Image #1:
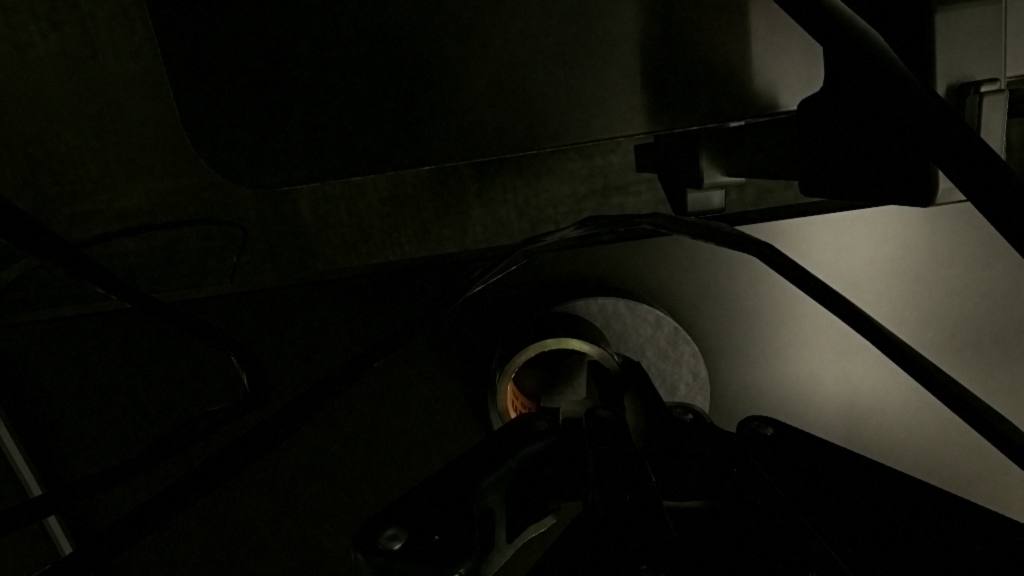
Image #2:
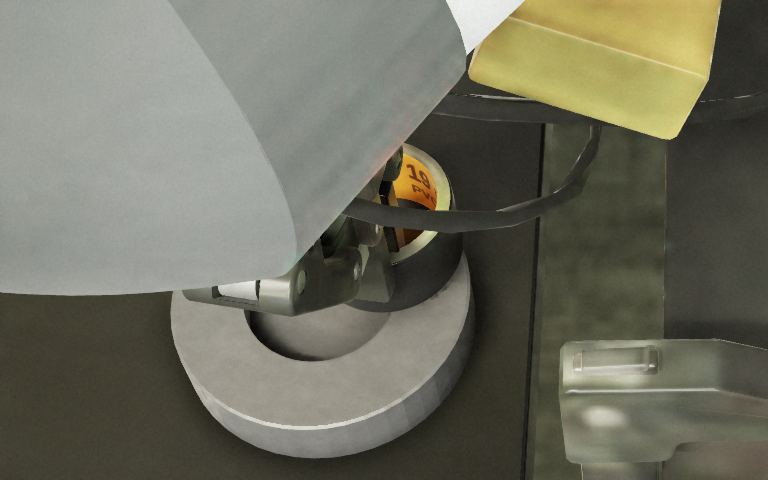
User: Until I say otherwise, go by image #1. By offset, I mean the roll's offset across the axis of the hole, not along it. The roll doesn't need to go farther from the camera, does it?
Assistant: Yes, it does.
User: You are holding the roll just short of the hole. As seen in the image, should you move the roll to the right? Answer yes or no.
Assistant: Yes
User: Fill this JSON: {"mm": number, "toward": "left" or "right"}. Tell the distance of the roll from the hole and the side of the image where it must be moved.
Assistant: {"mm": 13.6, "toward": "right"}
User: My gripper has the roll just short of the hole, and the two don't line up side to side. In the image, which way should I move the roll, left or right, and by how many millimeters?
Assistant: Right, 13.6 mm
